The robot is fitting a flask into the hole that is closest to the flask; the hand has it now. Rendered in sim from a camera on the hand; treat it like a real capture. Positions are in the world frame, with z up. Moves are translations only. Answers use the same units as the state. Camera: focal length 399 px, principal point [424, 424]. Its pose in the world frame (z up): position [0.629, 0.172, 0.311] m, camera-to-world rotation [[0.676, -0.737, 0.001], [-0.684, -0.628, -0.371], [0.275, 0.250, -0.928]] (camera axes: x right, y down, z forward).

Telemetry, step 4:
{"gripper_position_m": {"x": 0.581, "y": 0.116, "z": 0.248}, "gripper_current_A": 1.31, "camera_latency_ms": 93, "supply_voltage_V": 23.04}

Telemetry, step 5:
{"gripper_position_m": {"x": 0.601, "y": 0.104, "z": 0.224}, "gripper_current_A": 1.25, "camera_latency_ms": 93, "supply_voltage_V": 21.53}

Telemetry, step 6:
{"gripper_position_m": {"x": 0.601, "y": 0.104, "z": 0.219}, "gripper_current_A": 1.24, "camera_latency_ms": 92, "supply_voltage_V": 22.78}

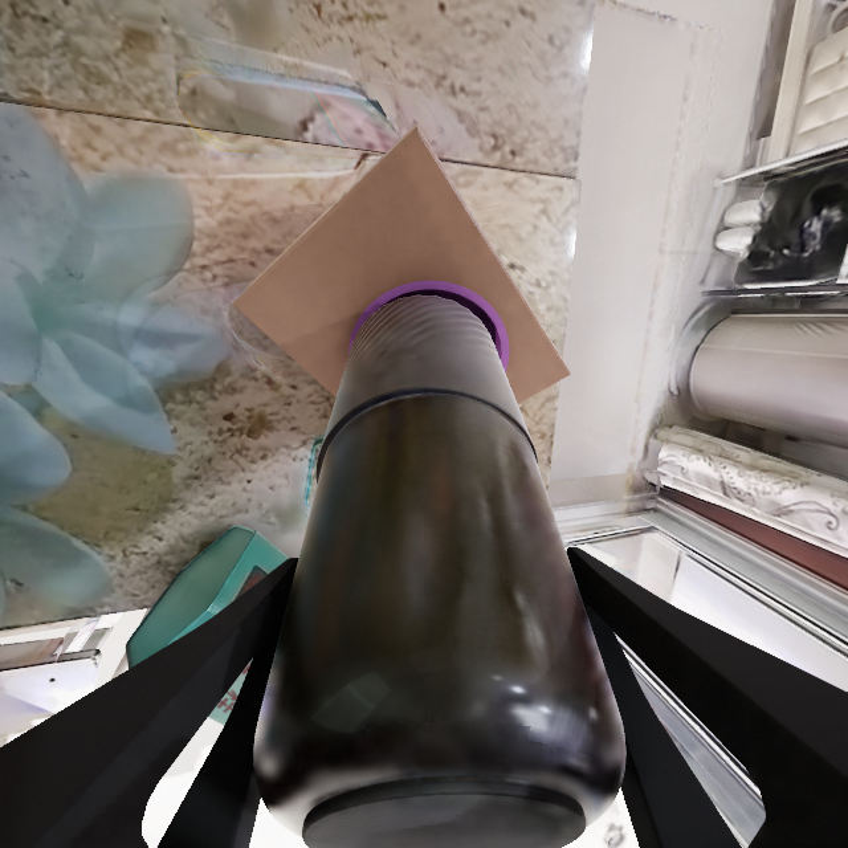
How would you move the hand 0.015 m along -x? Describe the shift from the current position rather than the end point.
{"x": -0.015, "y": 0.000, "z": 0.000}
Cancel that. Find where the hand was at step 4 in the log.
{"x": 0.581, "y": 0.116, "z": 0.248}
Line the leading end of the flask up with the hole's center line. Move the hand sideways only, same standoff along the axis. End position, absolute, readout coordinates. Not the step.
{"x": 0.604, "y": 0.102, "z": 0.220}
